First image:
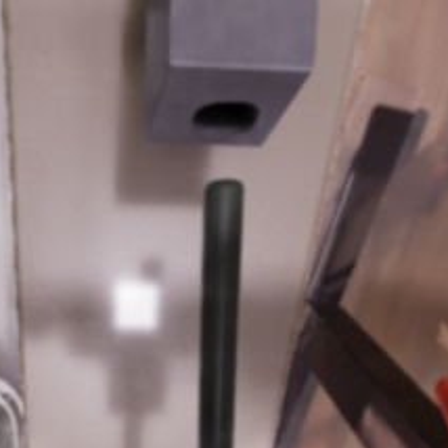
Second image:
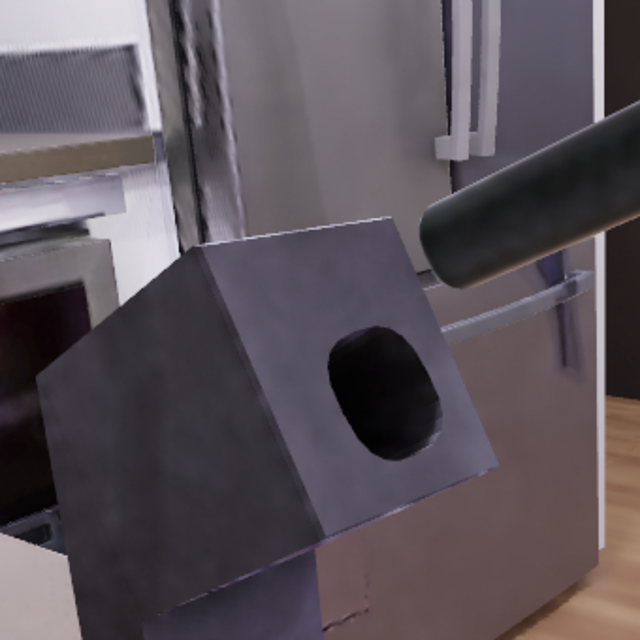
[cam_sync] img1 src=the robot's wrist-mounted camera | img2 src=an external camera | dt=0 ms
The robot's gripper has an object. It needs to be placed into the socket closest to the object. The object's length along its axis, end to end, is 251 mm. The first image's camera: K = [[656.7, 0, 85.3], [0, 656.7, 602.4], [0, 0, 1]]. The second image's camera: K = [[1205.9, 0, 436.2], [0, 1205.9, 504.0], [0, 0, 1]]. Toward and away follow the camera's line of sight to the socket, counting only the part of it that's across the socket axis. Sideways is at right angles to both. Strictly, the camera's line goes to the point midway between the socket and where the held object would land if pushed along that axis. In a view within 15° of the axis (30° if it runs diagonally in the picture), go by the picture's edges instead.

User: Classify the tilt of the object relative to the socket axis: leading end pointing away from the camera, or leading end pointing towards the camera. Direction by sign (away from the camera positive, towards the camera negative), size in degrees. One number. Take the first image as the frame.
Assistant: -7

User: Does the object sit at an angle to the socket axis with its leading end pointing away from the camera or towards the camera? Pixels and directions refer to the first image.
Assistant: towards

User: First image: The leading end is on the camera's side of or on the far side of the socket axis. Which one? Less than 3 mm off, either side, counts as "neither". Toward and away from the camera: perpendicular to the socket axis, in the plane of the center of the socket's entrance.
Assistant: camera's side

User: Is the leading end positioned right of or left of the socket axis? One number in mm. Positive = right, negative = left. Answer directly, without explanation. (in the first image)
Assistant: 0

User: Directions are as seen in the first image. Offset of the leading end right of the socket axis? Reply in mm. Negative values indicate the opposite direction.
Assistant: 0
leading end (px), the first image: [223, 182]
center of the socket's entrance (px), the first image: [224, 119]
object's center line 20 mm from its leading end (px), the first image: [219, 295]
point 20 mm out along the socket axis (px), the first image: [220, 228]
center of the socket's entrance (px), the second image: [387, 392]
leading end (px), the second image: [443, 250]
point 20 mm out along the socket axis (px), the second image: [538, 308]
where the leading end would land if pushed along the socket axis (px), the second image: [340, 317]
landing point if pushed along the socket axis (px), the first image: [226, 97]

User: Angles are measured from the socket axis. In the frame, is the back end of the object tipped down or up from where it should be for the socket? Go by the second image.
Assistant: down

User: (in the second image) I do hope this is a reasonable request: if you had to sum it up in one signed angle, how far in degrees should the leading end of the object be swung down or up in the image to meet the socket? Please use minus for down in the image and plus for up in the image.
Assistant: -7°

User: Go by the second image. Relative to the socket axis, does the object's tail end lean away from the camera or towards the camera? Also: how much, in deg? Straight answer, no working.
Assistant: away, 1 degree
